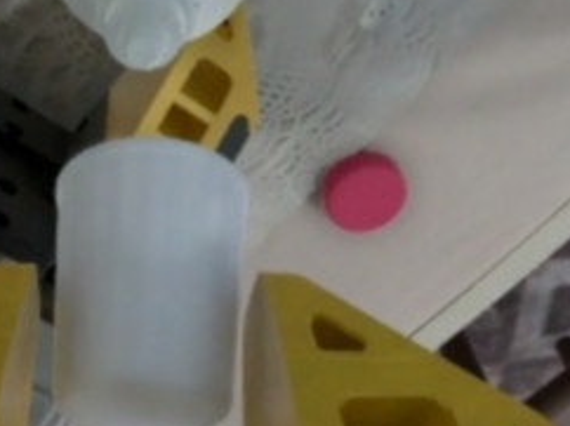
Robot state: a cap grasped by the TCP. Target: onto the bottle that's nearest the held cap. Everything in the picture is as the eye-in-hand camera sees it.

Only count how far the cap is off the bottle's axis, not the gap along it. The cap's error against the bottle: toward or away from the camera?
Away
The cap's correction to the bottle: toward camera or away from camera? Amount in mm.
Toward camera, 3.6 mm.
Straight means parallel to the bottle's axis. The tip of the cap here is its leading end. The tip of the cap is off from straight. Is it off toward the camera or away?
toward
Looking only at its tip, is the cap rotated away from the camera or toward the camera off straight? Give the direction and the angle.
Toward the camera, 22°
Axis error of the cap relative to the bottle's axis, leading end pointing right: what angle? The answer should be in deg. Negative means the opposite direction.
1
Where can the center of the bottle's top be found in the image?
[142, 52]
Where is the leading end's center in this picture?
[152, 192]
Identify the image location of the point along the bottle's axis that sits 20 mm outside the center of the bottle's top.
[139, 114]
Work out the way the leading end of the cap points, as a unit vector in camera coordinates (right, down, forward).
[0.04, -0.75, 0.66]
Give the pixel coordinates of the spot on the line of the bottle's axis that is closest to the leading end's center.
[136, 168]
